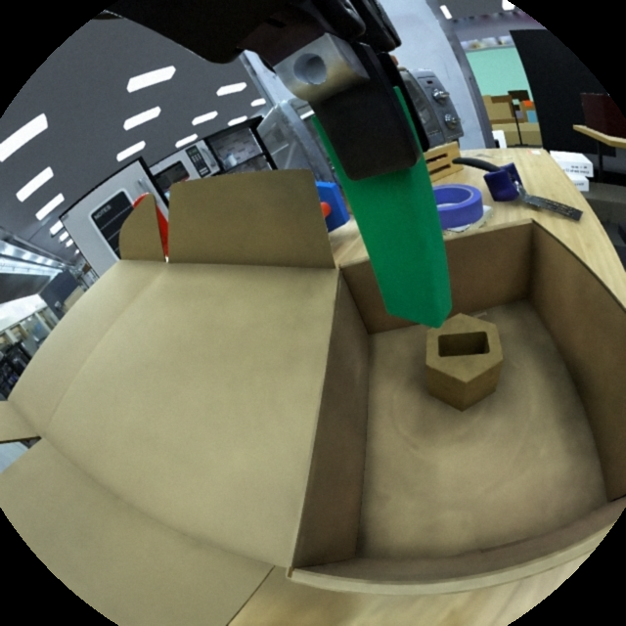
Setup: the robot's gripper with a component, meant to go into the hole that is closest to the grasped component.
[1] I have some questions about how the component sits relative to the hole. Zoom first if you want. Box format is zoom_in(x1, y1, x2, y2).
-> zoom_in(260, 110, 530, 380)
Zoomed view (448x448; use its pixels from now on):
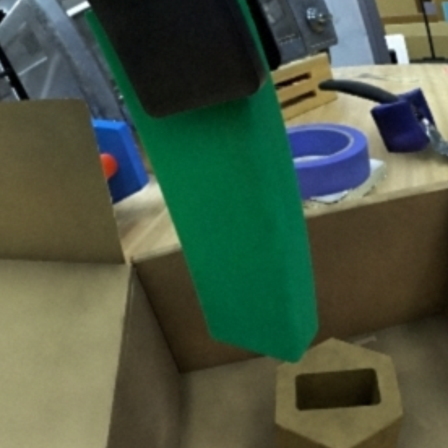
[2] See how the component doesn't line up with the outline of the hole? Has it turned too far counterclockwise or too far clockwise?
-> clockwise
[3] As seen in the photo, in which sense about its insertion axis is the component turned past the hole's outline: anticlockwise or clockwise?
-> clockwise
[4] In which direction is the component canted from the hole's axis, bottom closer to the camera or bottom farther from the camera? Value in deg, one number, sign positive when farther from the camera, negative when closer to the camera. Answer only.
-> 0
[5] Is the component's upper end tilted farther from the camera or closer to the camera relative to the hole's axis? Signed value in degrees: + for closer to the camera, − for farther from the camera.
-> 0
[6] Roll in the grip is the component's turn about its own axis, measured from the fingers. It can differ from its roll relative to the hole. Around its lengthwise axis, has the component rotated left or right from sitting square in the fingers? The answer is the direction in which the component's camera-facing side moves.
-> left
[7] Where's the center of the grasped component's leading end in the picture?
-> [263, 333]
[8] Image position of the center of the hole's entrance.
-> [337, 388]
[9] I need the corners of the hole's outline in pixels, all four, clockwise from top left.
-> [294, 374], [375, 367], [381, 404], [295, 410]
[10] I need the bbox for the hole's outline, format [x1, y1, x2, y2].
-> [294, 367, 381, 410]
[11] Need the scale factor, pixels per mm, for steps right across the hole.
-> 2.9
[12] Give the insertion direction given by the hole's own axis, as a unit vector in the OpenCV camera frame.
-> [0.40, 0.72, 0.56]
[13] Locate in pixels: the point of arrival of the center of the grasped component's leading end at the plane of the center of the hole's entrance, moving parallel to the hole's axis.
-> [275, 406]
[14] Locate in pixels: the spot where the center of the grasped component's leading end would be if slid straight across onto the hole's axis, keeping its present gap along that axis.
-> [336, 311]
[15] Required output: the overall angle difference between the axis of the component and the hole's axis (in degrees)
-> 1 degree
